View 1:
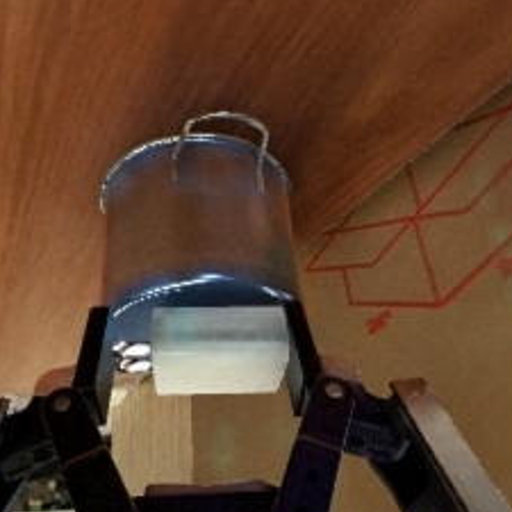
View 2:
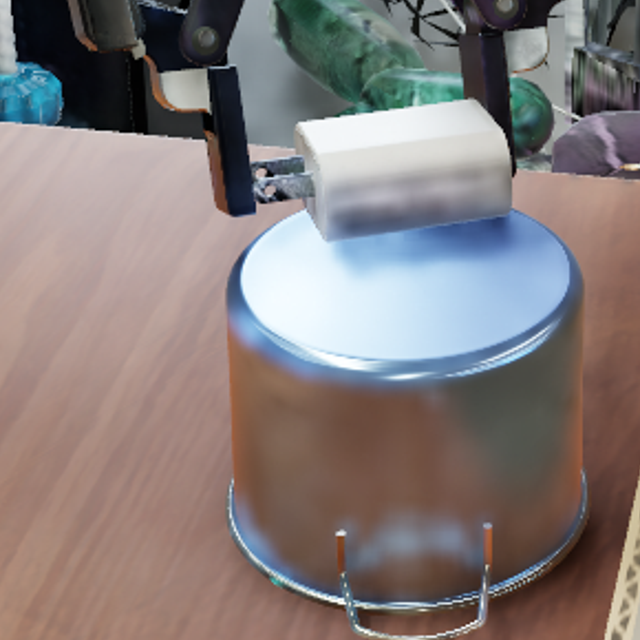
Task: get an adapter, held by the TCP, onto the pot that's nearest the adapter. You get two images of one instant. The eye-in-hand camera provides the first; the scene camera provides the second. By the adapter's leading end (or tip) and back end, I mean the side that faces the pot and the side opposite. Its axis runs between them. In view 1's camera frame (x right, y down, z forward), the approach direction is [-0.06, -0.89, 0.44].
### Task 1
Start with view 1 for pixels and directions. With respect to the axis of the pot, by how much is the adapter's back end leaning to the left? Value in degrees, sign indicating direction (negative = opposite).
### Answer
1

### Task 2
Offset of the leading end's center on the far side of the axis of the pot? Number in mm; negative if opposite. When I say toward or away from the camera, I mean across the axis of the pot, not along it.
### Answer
-18.8

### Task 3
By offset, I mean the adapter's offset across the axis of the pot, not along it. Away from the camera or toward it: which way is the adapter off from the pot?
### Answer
toward

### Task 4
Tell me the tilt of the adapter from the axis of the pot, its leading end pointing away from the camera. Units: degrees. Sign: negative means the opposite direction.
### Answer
7

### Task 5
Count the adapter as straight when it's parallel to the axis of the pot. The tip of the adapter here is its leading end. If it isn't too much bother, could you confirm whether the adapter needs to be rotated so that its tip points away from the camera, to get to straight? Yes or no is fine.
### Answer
No
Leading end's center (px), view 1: (216,325)
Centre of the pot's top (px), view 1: (204,332)
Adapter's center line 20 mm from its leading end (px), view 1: (218,371)
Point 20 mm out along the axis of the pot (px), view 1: (207,376)
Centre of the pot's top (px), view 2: (408,268)
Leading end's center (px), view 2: (405,212)
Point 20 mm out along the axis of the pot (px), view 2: (408,197)
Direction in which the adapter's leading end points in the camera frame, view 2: [0.04, 0.92, 0.38]
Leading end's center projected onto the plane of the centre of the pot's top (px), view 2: (405,230)
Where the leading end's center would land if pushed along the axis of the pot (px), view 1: (215,313)
